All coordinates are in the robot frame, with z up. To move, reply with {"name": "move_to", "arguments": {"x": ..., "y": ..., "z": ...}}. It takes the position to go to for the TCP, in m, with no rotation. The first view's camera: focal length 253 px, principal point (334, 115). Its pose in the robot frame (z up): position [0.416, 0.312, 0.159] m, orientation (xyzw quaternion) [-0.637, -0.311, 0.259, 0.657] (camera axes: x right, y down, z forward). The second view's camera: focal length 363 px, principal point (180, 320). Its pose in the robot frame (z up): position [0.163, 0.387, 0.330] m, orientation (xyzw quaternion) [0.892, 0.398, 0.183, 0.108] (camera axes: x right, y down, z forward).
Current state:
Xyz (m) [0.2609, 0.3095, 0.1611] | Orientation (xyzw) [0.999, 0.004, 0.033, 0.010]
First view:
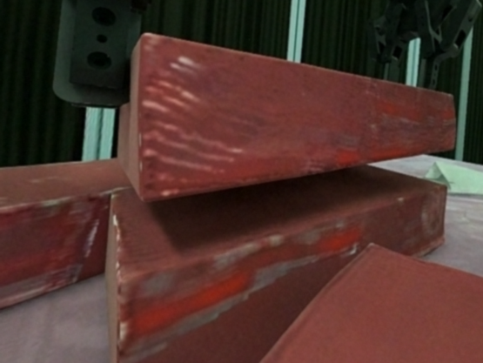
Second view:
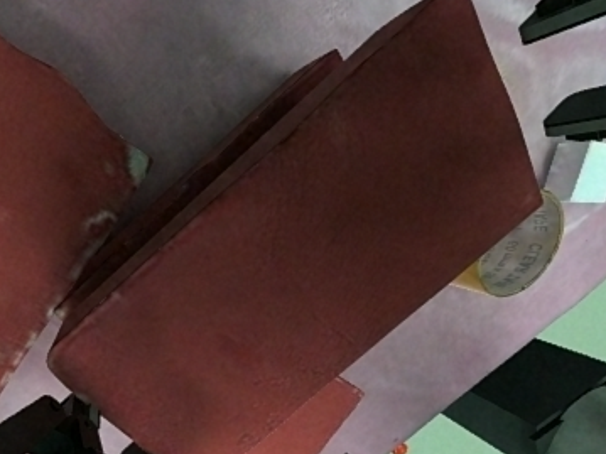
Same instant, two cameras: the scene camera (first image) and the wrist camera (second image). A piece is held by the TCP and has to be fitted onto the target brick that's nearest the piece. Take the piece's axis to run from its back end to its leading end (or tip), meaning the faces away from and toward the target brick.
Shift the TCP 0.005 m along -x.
{"name": "move_to", "arguments": {"x": 0.2559, "y": 0.3095, "z": 0.1611}}
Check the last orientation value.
[0.999, 0.004, 0.033, 0.010]
